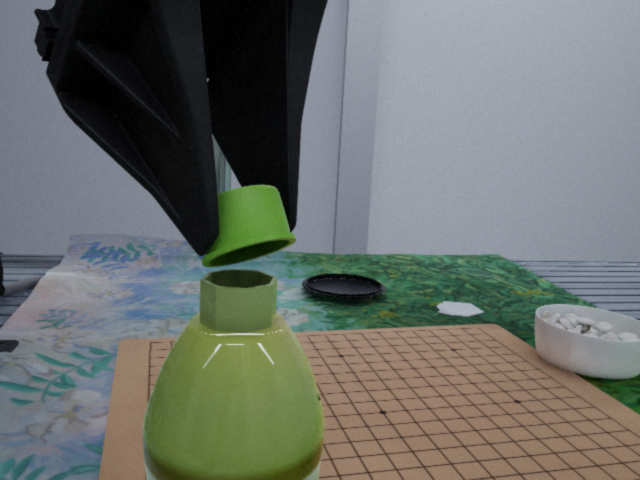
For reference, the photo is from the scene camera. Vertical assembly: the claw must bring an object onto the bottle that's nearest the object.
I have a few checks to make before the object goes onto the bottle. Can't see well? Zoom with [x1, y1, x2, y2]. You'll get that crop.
[160, 150, 330, 320]
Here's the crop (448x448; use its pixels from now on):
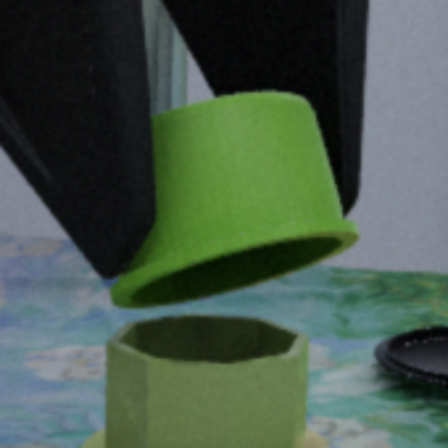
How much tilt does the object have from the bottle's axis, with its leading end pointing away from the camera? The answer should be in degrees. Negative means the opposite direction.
-23
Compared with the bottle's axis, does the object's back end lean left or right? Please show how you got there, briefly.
Leading end at (237, 271)
10 mm back along its center line: (217, 197)
If it were straight, that would be at (239, 194)
The difference has a component of 22.0 px left
At about 7.82 px/mm, that's 22.0 / 7.82 = 2.8 mm
Its back end leans asin(2.8 / 10) = 16° that way, so its leading end points right
So: left
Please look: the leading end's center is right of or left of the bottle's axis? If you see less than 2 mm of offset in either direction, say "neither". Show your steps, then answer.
Leading end at (237, 271), bottle at (209, 338)
Gap along the axis ≈ 9.9 mm
Pushed straight on, it lands at (235, 345)
Its miss has a component of 26.2 px right
Scale that way ≈ 7.69 px/mm
Offset = 26.2 / 7.69 = 3.4 mm
So: right
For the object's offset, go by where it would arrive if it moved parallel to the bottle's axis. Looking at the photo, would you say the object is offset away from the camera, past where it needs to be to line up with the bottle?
No
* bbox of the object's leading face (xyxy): [112, 231, 359, 308]
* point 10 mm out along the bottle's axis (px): (211, 264)
